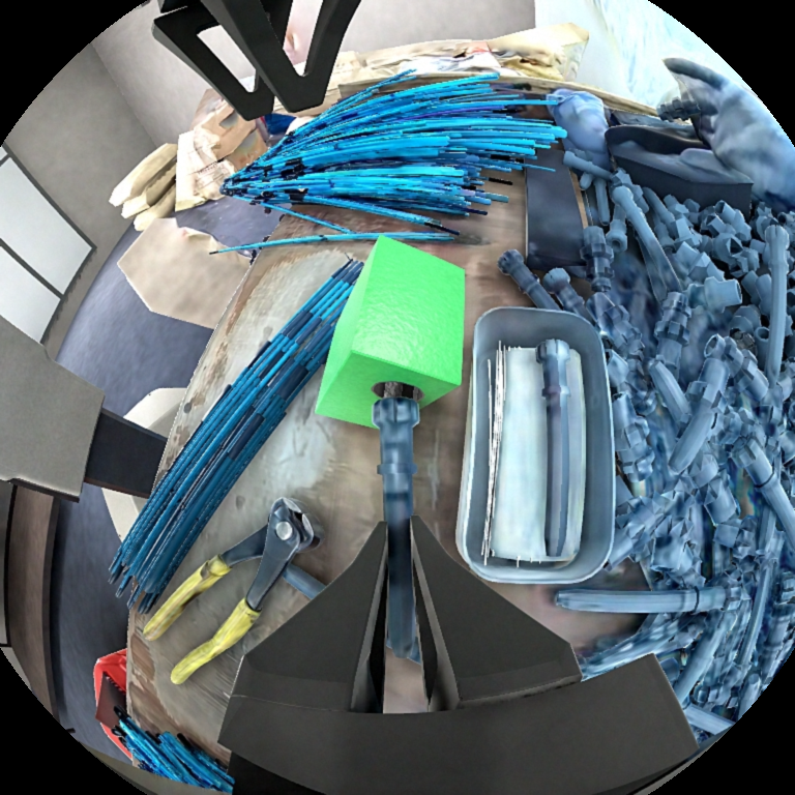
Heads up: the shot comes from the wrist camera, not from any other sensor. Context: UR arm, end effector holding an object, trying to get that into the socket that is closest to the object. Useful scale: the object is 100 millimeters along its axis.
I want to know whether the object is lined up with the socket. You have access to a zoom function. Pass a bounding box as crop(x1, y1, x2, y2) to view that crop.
crop(280, 360, 550, 630)
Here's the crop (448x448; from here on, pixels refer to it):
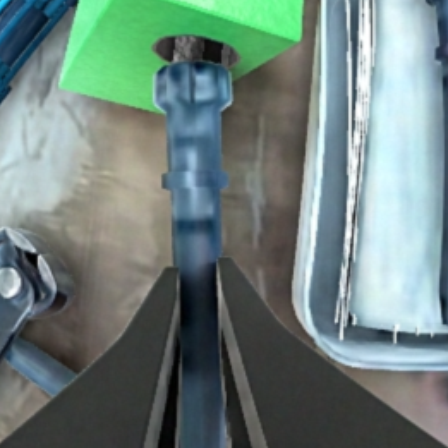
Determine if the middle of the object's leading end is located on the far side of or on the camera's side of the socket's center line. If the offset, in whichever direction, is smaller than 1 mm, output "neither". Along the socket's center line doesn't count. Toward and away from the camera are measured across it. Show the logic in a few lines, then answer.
Leading end at (191, 69), socket at (196, 54)
Gap along the axis ≈ 2.2 mm
Pushed straight in, it lands at (193, 60)
Its miss has a component of 6.6 px away from the camera
Scale that way ≈ 1.64 px/mm
Offset = 6.6 / 1.64 = 4.0 mm
So: far side
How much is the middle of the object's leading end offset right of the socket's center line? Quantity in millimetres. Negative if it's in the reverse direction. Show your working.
Leading end at (191, 69), socket at (196, 54)
Gap along the axis ≈ 2.2 mm
Pushed straight in, it lands at (193, 60)
Its miss has a component of 1.9 px left
Scale that way ≈ 4.38 px/mm
Offset = 1.9 / 4.38 = 0.4 mm
So: -0.4
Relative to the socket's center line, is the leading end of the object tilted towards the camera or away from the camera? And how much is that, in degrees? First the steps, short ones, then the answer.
If it were straight, the object would be seen about 69° from end-on
It's seen about 75° from end-on
Its back end leans 75 - 69 = 6° away from the camera, so its leading end points towards the camera
So: towards, 6°
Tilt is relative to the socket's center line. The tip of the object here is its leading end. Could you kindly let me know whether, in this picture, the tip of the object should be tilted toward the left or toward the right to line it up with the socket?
The tip should be tilted toward the right.
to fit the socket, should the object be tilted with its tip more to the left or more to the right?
right
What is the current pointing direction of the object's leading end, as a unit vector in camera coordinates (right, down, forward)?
[-0.03, -0.96, 0.28]
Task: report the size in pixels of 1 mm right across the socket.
4.5
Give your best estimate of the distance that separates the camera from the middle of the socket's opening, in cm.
12.1 cm
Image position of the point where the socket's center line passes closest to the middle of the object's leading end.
(194, 63)
